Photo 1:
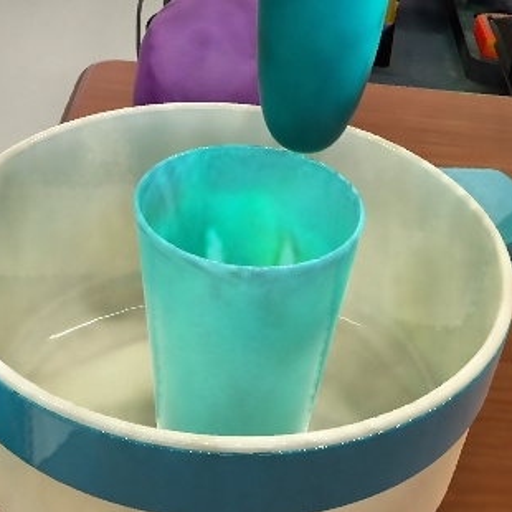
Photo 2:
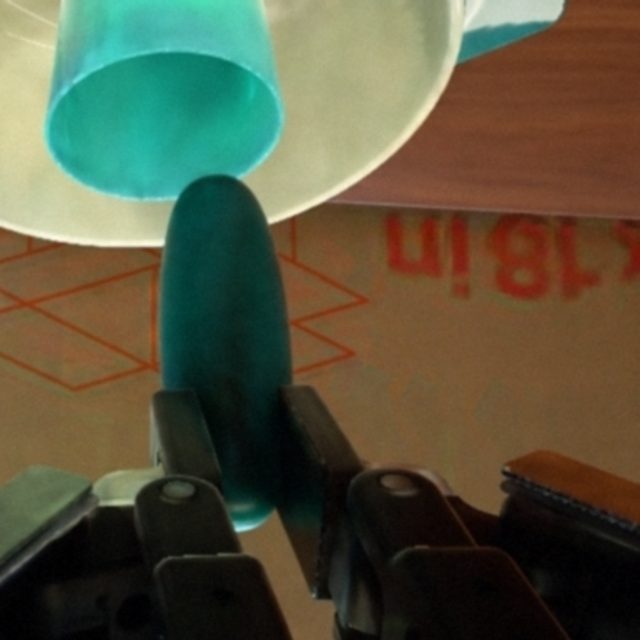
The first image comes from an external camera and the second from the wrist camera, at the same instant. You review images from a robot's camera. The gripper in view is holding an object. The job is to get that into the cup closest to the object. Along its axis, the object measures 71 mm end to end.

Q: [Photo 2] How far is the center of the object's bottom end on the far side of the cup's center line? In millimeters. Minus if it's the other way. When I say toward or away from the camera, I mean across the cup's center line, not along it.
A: -0.1
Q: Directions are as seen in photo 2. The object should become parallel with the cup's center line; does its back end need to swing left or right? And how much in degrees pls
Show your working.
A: Leading end at x=213, y=183
50 mm back along its center line: x=226, y=418
If it were straight, that would be at x=225, y=417
The difference has a component of 1.9 px right
At about 5.56 px/mm, that's 1.9 / 5.56 = 0.3 mm
Its back end leans asin(0.3 / 50) = 0° that way
Final answer: 0°
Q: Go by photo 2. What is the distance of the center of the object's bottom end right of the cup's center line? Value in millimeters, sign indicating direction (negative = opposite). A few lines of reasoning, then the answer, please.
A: Leading end at x=213, y=183, cup at x=162, y=133
Gap along the axis ≈ 13.0 mm
Pushed straight in, it lands at x=210, y=129
Its miss has a component of 48.2 px right
Scale that way ≈ 4.94 px/mm
Offset = 48.2 / 4.94 = 9.8 mm
Final answer: 9.8
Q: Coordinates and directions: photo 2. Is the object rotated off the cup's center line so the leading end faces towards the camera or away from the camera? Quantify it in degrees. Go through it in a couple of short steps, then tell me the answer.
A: Leading end at x=213, y=183
50 mm back along its center line: x=226, y=418
If it were straight, that would be at x=225, y=417
The difference has a component of 1.0 px away from the camera
At about 1.92 px/mm, that's 1.0 / 1.92 = 0.5 mm
Its back end leans asin(0.5 / 50) = 1° that way, so its leading end points towards the camera
Final answer: Towards, 1°
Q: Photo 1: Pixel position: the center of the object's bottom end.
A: x=301, y=145
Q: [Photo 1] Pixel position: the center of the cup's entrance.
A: x=250, y=201
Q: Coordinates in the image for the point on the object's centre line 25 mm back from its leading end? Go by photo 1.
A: x=316, y=30
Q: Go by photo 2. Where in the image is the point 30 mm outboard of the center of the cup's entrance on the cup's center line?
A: x=166, y=262
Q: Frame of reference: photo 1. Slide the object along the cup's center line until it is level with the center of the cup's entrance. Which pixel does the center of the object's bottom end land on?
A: x=295, y=199
